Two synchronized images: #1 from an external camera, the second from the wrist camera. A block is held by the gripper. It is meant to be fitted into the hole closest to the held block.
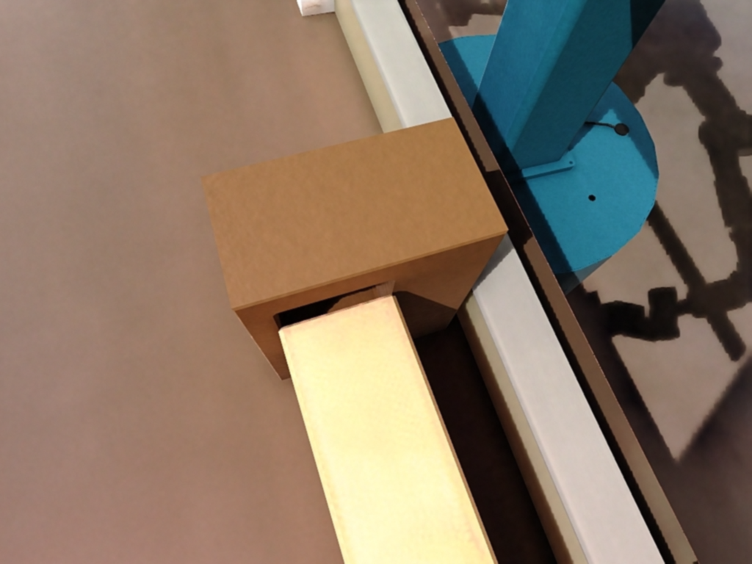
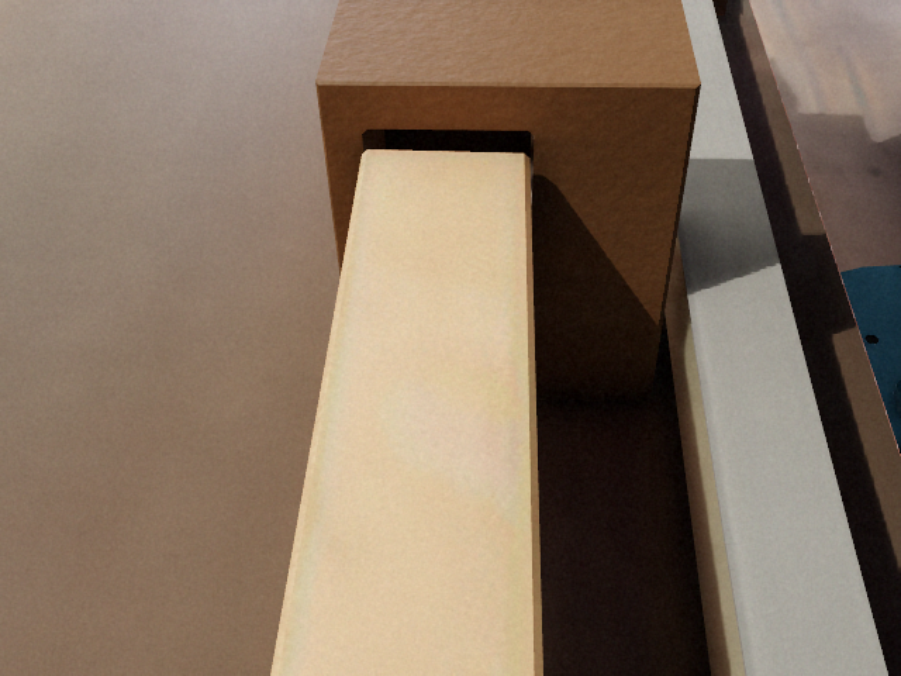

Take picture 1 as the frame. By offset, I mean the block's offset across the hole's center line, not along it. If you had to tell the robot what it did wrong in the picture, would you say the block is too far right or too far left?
I'd say it's too far left.
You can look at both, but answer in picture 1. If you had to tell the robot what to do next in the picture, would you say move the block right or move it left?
I'd say move it right.
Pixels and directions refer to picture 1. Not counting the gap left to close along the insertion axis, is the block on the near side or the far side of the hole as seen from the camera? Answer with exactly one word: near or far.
far
